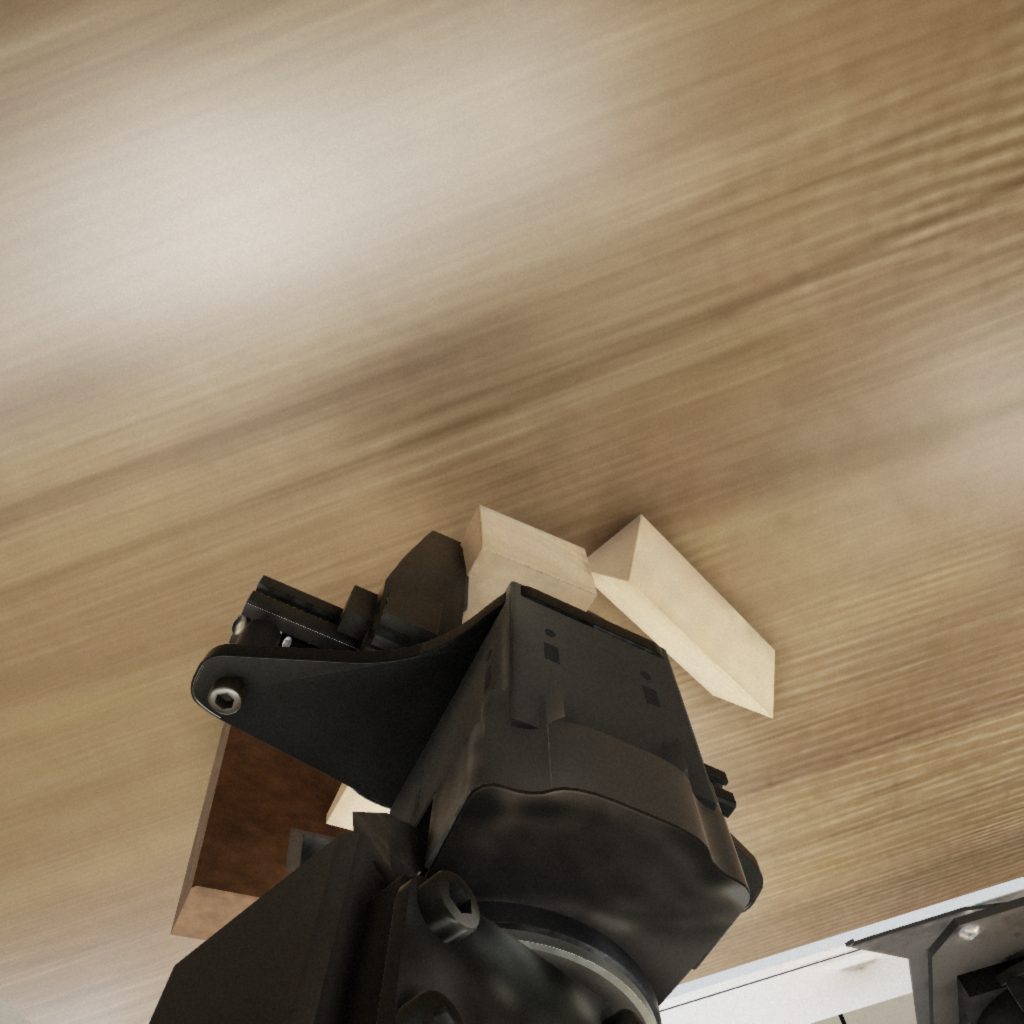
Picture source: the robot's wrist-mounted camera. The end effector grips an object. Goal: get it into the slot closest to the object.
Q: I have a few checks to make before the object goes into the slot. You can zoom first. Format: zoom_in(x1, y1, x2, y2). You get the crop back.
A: zoom_in(30, 444, 610, 1024)
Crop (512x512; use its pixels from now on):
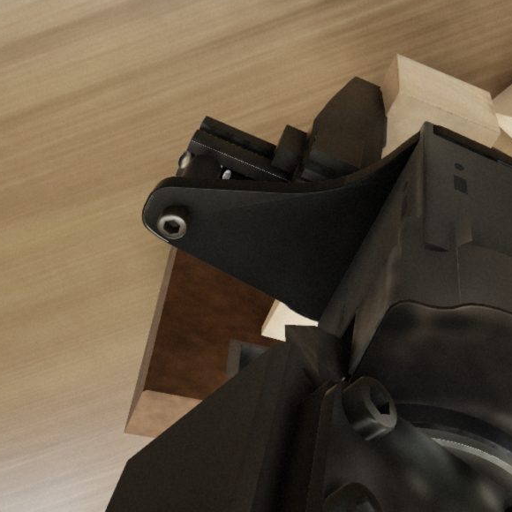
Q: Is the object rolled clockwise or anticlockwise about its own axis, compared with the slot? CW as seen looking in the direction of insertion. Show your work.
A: Across its leading end, its midline runs from (261, 331) to (351, 356)
Matched to the slot, that would run from (260, 333) to (351, 354)
So it's rolled about 3° clockwise
=> clockwise
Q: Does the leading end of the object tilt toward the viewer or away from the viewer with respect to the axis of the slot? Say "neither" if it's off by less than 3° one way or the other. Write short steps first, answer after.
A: If it were straight, the object would be seen about 44° from end-on
It's seen about 48° from end-on
Its back end leans 48 - 44 = 4° away from the viewer, so its leading end points toward the viewer
=> toward
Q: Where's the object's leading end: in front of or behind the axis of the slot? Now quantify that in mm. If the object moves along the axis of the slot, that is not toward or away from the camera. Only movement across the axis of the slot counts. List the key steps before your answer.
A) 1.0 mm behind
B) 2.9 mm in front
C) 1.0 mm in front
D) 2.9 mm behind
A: Leading end at (307, 344), slot at (292, 370)
Gap along the axis ≈ 15.1 mm
Pushed straight in, it lands at (288, 377)
Its miss has a component of 7.8 px toward the viewer
Scale that way ≈ 2.69 px/mm
Offset = 7.8 / 2.69 = 2.9 mm
=> B
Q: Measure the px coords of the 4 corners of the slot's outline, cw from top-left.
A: (241, 344), (343, 366), (344, 397), (237, 376)
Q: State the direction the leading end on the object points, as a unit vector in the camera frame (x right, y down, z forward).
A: [-0.45, 0.83, 0.33]
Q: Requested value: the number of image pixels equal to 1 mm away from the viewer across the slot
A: 2.7
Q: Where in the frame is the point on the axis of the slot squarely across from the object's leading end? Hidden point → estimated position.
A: (311, 338)
